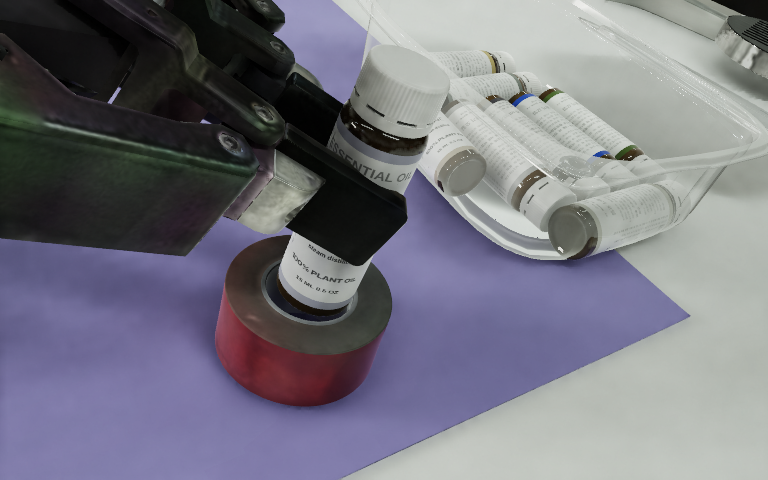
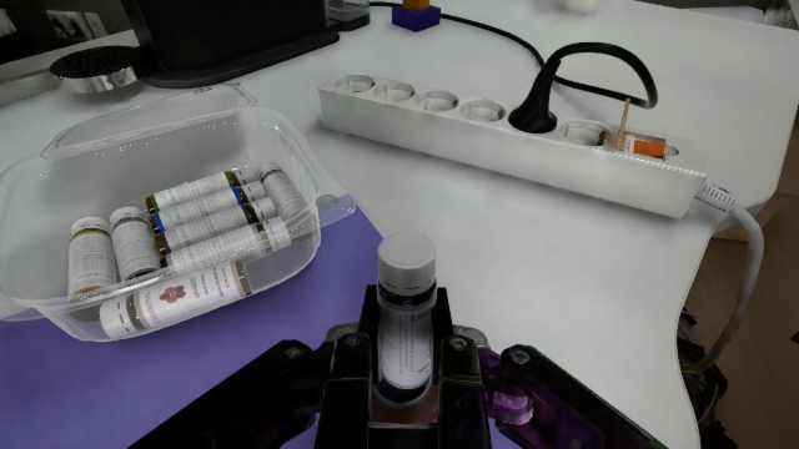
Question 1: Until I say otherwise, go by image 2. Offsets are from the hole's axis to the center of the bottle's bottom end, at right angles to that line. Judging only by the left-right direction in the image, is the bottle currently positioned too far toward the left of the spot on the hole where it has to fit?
No
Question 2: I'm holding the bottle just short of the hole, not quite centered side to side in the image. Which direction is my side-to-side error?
Rightward.
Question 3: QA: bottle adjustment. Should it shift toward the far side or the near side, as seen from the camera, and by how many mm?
Near side, 0.6 mm
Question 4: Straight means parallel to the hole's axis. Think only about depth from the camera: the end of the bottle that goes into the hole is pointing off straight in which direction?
Toward the camera
